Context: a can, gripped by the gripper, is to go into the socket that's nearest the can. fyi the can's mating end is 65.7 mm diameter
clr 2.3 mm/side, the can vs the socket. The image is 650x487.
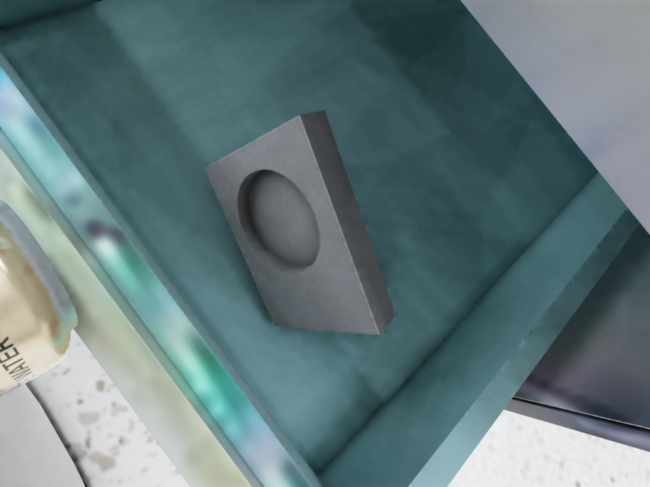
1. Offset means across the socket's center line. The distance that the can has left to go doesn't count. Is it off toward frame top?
Yes
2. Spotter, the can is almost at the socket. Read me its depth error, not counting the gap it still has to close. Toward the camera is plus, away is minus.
+13 mm
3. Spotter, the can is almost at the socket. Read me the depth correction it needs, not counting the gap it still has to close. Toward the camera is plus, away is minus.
-13 mm
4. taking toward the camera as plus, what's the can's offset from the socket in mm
+13 mm
